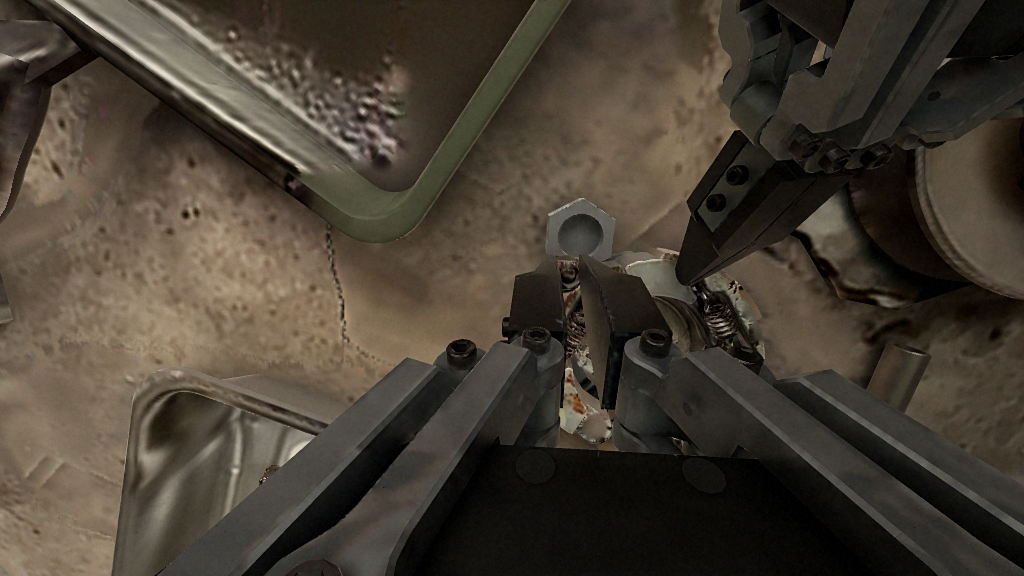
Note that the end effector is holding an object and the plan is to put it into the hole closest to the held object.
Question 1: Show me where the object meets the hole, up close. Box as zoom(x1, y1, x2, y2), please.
zoom(450, 180, 620, 350)
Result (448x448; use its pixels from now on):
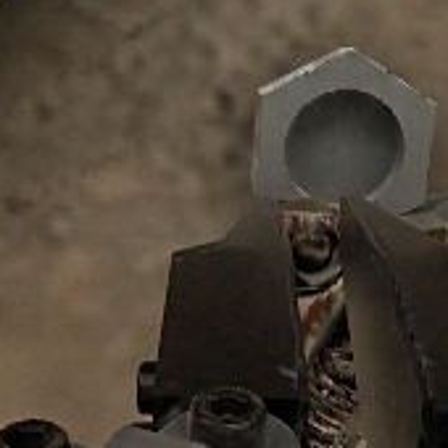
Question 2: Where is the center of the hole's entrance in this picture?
(344, 150)
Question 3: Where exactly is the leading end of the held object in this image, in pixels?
(299, 247)
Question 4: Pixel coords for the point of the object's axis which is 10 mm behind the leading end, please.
(311, 252)
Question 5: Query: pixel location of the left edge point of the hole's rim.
(284, 149)
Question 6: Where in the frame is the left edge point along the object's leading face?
(248, 246)
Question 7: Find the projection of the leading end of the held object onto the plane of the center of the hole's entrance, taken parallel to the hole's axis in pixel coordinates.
(290, 224)
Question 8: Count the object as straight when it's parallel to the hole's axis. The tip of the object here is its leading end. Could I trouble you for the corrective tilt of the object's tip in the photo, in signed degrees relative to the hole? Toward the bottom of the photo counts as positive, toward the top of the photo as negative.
-7°
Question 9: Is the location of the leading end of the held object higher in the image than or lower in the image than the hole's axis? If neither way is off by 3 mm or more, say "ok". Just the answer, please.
lower
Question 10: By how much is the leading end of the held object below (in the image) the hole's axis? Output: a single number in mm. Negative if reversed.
11.9
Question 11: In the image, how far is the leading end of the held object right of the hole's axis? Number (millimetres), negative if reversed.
-8.0
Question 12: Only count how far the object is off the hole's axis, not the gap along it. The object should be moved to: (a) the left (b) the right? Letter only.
b
